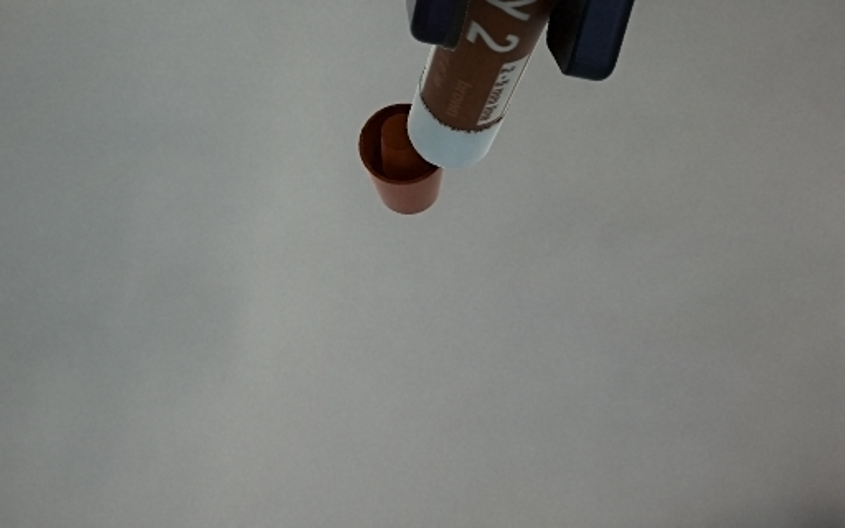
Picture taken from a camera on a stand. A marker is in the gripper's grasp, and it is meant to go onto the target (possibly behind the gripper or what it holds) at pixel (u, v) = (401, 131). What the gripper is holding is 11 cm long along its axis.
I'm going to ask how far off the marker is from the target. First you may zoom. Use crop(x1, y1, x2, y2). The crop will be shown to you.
crop(360, 50, 570, 260)
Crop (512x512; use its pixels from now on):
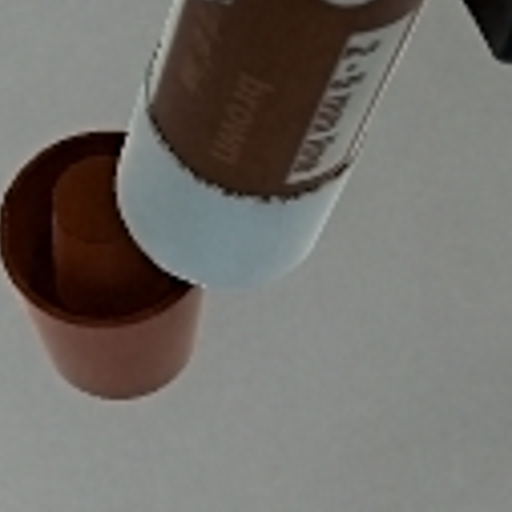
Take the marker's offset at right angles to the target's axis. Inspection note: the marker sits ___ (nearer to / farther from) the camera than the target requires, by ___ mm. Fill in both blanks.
Nearer to, 2.0 mm
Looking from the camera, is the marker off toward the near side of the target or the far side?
Near side
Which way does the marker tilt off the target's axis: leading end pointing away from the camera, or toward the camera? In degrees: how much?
toward, 1°
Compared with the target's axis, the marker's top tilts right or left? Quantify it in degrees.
right, 12°
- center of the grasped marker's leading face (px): [218, 198]
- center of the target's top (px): [101, 199]
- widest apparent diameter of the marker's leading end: 213 px
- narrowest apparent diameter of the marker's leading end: 185 px
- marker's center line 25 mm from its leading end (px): [280, 45]
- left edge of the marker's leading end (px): [113, 198]
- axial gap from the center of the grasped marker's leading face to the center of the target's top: 2.3 mm
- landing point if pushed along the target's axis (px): [219, 210]
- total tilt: 12°
